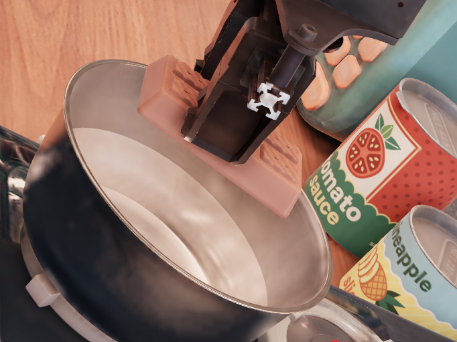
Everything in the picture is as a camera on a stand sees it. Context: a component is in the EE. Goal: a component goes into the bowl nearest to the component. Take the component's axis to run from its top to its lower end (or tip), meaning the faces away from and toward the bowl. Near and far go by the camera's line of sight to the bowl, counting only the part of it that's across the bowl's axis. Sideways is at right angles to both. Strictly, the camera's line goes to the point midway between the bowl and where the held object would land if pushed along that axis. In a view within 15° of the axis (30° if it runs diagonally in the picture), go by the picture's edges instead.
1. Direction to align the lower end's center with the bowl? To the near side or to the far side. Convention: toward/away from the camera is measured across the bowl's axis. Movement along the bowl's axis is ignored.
near side
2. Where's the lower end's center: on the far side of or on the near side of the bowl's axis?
far side
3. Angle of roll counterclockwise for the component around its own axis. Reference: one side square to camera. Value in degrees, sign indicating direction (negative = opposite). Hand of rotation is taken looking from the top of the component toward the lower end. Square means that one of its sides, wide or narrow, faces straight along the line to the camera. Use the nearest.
18
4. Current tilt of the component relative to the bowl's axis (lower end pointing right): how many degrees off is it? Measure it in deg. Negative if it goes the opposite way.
-2
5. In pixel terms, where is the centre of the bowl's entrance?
(204,180)
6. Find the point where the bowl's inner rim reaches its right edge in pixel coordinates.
(324,287)
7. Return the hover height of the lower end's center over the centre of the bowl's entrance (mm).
6
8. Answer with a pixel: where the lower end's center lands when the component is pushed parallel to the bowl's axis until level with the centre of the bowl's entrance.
(206,152)
